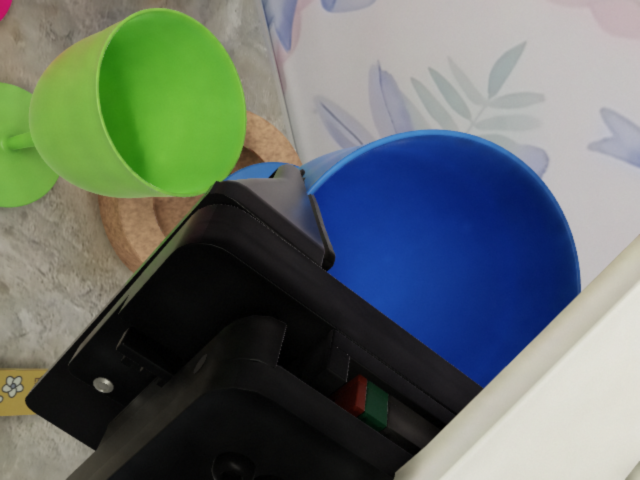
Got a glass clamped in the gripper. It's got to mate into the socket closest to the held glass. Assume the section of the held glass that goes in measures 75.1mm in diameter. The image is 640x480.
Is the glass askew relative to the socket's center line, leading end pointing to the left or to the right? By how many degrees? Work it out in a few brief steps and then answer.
Leading end at [273, 241]
50 mm back along its center line: [302, 252]
If it were straight, that would be at [295, 258]
The difference has a component of 7.2 px to the right
At about 2.43 px/mm, that's 7.2 / 2.43 = 3.0 mm
Its tail end leans asin(3.0 / 50) = 3° that way, so its leading end points to the left
=> left, 3°
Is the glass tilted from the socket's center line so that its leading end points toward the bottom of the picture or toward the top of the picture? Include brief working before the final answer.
Leading end at [273, 241]
50 mm back along its center line: [302, 252]
If it were straight, that would be at [295, 258]
The difference has a component of 5.4 px toward the top of the picture
At about 2.46 px/mm, that's 5.4 / 2.46 = 2.2 mm
Its tail end leans asin(2.2 / 50) = 3° that way, so its leading end points toward the bottom of the picture
=> down
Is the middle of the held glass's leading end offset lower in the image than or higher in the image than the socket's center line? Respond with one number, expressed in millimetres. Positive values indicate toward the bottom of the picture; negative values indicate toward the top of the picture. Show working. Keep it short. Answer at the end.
Leading end at [273, 241], socket at [216, 200]
Gap along the axis ≈ 118.4 mm
Pushed straight in, it lands at [241, 217]
Its miss has a component of 17.1 px toward the bottom of the picture
Scale that way ≈ 1.55 px/mm
Offset = 17.1 / 1.55 = 11.0 mm
=> 11.0
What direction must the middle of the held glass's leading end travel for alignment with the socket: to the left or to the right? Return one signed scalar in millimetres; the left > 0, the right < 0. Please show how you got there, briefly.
Leading end at [273, 241], socket at [216, 200]
Gap along the axis ≈ 118.4 mm
Pushed straight in, it lands at [241, 217]
Its miss has a component of 24.3 px to the right
Scale that way ≈ 1.56 px/mm
Offset = 24.3 / 1.56 = 15.6 mm
=> 15.6
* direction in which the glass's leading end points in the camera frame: [-0.30, -0.08, 0.95]
